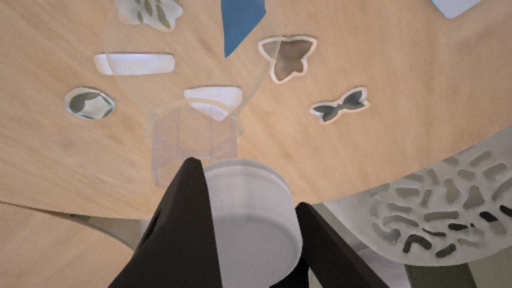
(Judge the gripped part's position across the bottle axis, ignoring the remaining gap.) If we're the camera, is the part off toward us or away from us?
toward us
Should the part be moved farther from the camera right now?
Yes
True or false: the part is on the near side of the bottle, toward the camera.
True
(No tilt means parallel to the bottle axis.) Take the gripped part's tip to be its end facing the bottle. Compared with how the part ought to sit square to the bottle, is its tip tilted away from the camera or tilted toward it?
Away from the camera
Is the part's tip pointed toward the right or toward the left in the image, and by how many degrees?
Toward the right, 1.9°
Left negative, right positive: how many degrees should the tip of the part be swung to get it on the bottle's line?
-1.9°
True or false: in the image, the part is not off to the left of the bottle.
True
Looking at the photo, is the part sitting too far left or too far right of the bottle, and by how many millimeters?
Too far right, 11.2 mm
